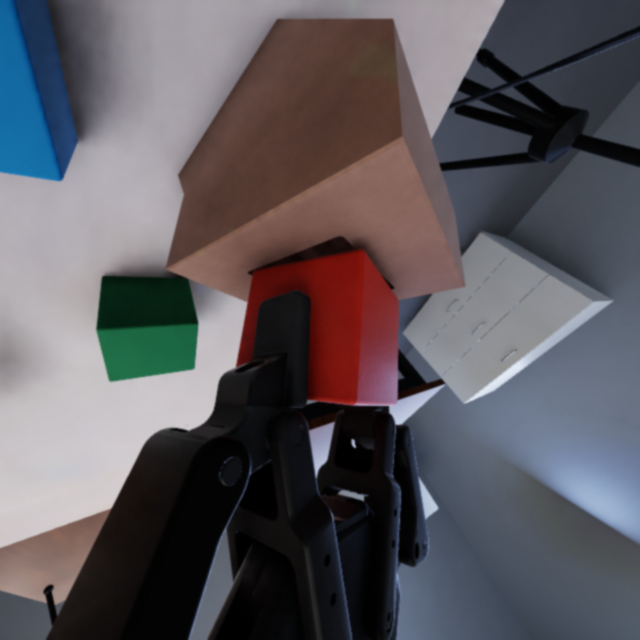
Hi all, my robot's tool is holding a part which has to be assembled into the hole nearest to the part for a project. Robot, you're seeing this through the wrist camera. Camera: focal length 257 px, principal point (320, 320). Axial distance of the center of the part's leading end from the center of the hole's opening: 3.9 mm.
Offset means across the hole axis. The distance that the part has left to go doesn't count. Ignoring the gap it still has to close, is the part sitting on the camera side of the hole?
Yes
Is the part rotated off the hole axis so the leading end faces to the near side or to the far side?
near side
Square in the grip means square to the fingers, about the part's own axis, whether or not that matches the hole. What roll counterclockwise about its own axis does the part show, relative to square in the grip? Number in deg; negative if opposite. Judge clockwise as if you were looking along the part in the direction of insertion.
-8
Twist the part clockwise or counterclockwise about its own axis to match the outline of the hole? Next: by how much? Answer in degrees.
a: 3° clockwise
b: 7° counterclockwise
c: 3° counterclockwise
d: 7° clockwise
b
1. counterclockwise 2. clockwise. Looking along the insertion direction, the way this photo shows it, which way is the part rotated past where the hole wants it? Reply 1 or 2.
2
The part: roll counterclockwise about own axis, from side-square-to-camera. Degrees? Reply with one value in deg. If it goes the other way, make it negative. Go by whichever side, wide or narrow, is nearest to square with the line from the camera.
29
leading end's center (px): (330, 285)
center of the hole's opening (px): (323, 280)
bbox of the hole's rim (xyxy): [246, 234, 395, 306]
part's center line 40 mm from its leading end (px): (322, 375)
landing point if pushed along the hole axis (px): (331, 277)
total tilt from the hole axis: 4°
